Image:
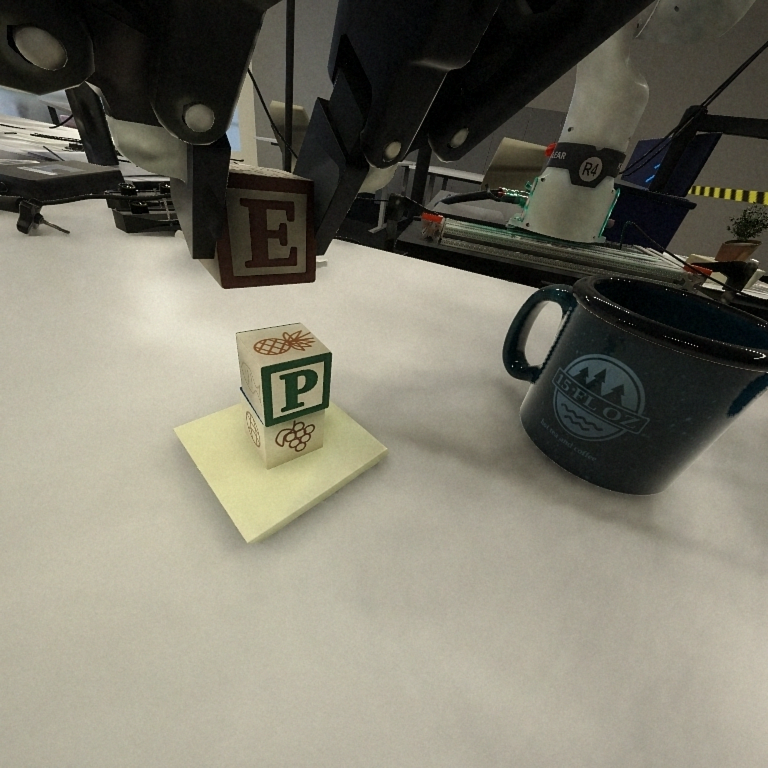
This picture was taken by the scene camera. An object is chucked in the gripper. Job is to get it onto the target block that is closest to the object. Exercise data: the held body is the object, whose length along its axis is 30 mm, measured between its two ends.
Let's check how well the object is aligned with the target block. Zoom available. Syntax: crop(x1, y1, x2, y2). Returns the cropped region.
crop(80, 90, 410, 420)
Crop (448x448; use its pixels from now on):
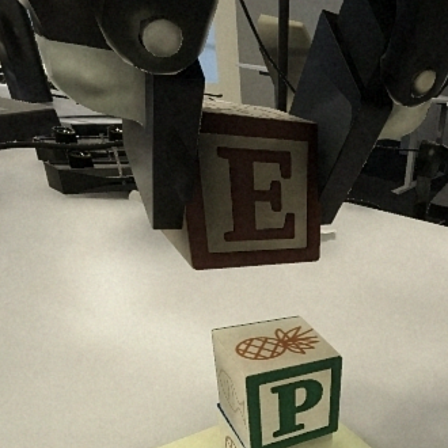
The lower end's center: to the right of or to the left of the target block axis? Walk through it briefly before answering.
Lower end at (239, 246), target block at (276, 342)
Gap along the axis ≈ 30.8 mm
Pushed straight on, it lands at (246, 353)
Its miss has a component of 30.0 px to the left
Scale that way ≈ 3.56 px/mm
Offset = 30.0 / 3.56 = 8.4 mm
Answer: Left
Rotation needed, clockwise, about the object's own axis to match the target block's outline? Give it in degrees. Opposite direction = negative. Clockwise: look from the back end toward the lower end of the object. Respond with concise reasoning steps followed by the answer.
Across its lower end, its midline runs from (175, 249) to (294, 243)
Matched to the target block, that would run from (175, 249) to (294, 243)
So it's rolled about 0°
Answer: 0
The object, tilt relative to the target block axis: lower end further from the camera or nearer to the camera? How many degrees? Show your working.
If it were straight, the object would be seen about 71° from end-on
It's seen about 73° from end-on
Its back end leans 73 - 71 = 2° further from the camera, so its lower end points nearer to the camera
Answer: 2 degrees nearer
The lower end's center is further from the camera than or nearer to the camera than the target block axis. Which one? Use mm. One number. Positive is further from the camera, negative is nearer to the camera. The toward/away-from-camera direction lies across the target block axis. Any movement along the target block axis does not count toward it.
-6.1
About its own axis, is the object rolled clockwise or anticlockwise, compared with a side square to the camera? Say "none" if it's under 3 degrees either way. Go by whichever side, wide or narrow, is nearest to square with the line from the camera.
Anticlockwise
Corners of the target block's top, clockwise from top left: (209, 328), (300, 314), (343, 356), (245, 378)
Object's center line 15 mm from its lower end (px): (234, 181)
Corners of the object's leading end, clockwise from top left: (159, 231), (273, 227), (320, 261), (193, 271)
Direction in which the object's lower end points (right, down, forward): [-0.14, 0.82, 0.55]
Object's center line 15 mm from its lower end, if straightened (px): (234, 181)
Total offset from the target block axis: 10.4 mm
